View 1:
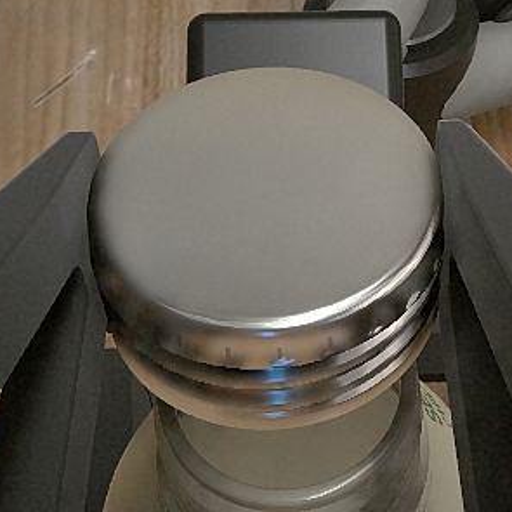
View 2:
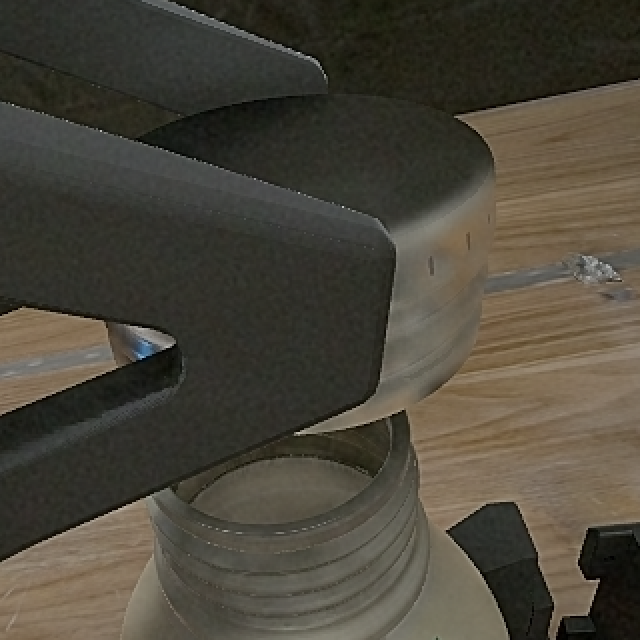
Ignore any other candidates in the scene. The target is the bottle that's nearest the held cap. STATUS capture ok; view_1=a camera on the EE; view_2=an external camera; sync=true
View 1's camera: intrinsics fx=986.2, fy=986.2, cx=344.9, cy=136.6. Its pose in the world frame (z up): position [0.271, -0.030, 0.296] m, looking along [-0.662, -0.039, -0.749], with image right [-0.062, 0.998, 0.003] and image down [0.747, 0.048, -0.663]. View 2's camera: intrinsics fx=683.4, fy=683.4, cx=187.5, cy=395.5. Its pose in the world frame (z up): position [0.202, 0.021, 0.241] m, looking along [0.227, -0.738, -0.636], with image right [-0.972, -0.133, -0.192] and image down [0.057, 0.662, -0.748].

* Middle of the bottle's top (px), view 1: [287, 374]
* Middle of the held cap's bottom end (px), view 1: [274, 277]
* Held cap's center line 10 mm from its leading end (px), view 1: [269, 222]
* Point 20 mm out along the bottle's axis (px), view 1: [279, 286]
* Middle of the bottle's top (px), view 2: [269, 428]
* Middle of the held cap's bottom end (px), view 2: [286, 311]
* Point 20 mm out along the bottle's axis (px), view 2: [247, 290]
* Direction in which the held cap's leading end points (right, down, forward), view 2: [0.14, 0.76, 0.64]
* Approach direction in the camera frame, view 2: [0.19, 0.75, 0.64]
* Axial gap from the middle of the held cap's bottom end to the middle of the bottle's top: 16.2 mm
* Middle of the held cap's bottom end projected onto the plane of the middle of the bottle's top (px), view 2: [299, 420]
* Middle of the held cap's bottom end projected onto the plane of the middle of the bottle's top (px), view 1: [281, 347]
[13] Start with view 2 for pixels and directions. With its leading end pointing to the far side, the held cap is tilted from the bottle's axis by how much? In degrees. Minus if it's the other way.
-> 0
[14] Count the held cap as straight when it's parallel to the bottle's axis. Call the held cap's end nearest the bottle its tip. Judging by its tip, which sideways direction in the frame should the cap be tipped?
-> Right
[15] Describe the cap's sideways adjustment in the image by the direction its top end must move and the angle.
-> Left, 3°
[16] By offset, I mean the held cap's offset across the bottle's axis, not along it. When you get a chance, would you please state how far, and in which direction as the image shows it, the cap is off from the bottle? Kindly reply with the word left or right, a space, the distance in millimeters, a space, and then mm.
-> right 3.8 mm
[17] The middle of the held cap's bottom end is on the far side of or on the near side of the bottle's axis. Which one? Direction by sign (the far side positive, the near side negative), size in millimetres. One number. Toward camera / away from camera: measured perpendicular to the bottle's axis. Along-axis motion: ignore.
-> +0.7
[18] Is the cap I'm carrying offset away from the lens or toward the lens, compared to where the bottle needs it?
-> It's offset away from the lens.
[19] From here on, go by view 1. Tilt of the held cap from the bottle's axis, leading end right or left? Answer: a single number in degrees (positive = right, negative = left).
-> 0
